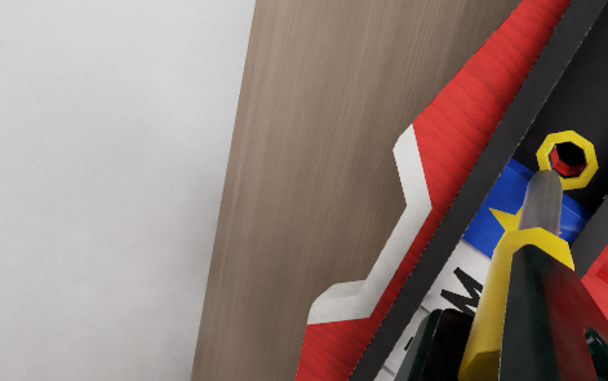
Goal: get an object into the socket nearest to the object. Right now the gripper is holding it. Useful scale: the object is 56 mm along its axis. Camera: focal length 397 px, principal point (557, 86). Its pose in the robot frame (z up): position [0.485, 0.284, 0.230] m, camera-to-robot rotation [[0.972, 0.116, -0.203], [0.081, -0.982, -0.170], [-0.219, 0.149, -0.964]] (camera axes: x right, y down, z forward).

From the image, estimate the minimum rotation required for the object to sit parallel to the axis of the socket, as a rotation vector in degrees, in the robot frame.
[-10, -10, 0]

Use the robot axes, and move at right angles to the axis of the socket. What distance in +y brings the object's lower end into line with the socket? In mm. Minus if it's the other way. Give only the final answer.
3

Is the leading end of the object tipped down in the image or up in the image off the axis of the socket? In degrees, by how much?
up, 11°

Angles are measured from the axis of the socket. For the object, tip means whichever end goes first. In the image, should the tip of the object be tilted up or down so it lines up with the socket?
down

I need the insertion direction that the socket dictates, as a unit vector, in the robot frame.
[0.00, 0.00, -1.00]

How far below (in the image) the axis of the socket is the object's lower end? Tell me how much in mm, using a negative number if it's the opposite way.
3

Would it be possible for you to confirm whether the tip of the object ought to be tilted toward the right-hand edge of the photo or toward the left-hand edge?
It ought to be tilted toward the right-hand edge.

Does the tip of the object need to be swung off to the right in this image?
Yes.
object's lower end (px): (546, 180)
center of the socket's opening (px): (566, 160)
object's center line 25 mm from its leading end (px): (536, 242)
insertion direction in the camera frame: [0.22, -0.15, 0.96]
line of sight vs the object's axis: 33°
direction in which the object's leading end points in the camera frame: [0.06, -0.33, 0.94]
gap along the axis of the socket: 10 mm
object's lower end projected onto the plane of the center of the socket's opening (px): (554, 167)
